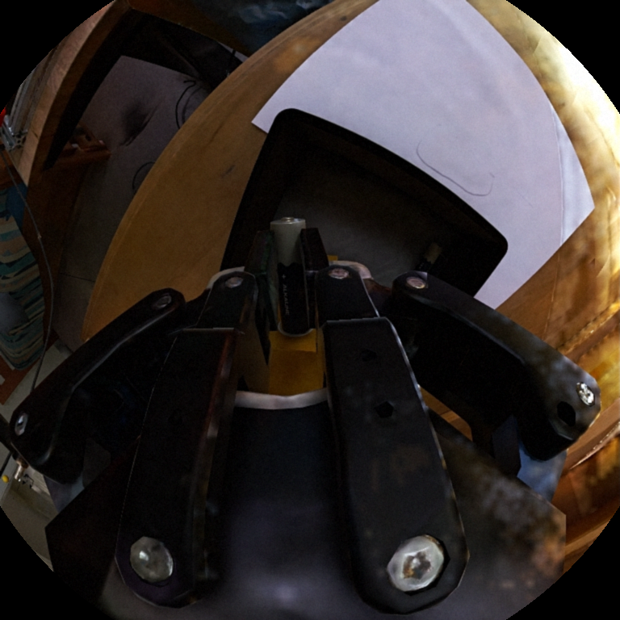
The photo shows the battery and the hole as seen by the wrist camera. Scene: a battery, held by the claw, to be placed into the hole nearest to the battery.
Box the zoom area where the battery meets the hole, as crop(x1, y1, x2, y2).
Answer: crop(200, 210, 380, 390)
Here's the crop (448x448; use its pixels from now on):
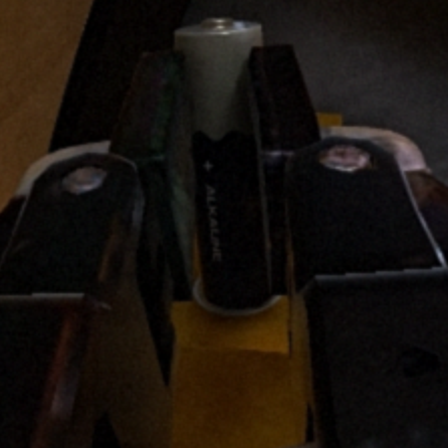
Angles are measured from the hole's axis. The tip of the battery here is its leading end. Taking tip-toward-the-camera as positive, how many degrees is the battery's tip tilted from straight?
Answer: 7 degrees
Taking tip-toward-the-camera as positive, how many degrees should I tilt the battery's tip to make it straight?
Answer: -7 degrees
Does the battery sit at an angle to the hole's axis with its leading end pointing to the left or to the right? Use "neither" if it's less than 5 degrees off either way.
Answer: neither
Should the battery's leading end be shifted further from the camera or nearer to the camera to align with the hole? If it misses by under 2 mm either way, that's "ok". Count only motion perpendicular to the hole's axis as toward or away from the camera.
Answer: Further
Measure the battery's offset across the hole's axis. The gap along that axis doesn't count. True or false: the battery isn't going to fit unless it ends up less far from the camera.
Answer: False
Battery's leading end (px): [239, 291]
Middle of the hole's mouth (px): [238, 286]
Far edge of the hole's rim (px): [236, 262]
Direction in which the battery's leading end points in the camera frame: [0.05, 0.89, 0.45]
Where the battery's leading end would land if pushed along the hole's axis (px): [240, 301]
